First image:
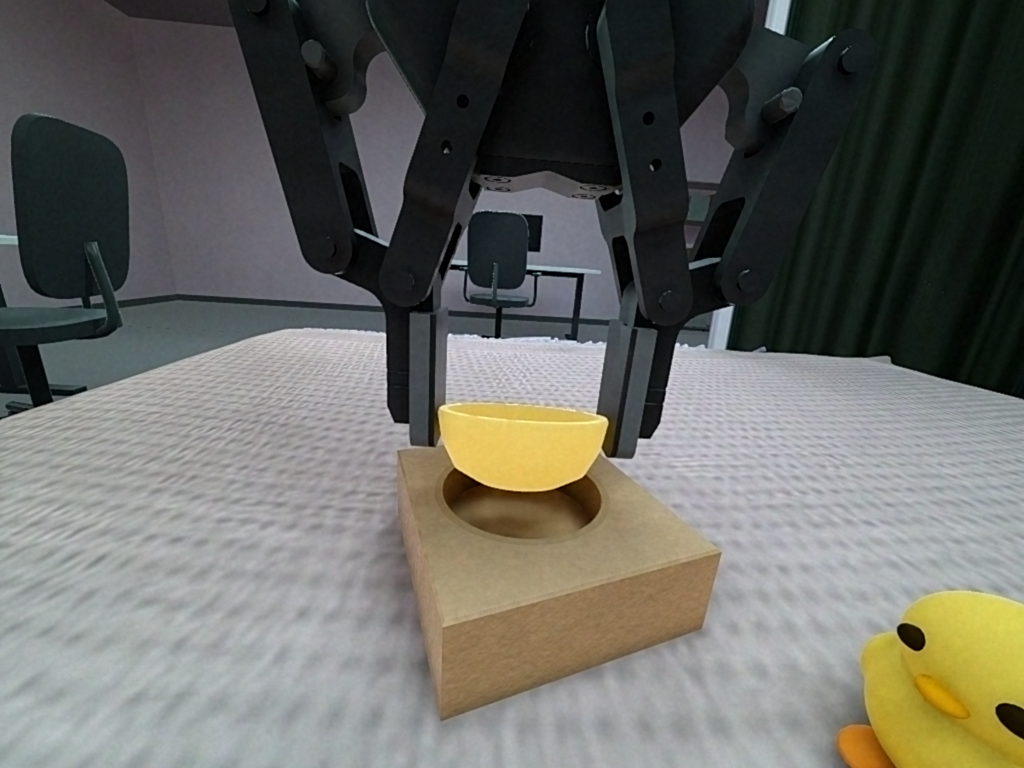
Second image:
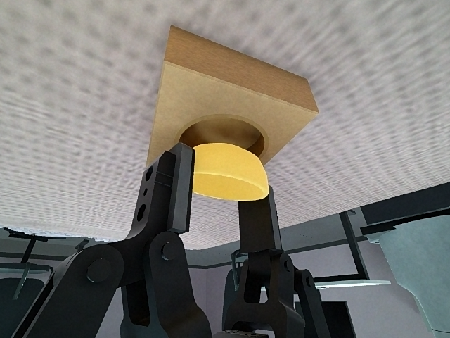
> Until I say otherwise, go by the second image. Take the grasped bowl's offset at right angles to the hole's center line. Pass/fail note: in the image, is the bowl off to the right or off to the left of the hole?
Off to the right
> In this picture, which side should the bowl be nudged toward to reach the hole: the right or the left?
It should be nudged toward the left.
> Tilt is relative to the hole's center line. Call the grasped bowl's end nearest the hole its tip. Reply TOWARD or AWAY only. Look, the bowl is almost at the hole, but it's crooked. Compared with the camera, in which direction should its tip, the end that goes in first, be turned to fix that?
AWAY
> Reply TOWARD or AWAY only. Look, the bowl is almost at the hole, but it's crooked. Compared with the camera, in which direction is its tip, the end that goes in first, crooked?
TOWARD
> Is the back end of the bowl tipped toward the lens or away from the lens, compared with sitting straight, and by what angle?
Away from the lens, 11°
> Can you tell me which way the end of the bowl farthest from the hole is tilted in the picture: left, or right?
Left
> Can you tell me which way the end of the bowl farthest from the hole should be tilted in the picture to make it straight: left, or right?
Right
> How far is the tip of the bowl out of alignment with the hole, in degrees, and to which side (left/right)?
11 degrees, right
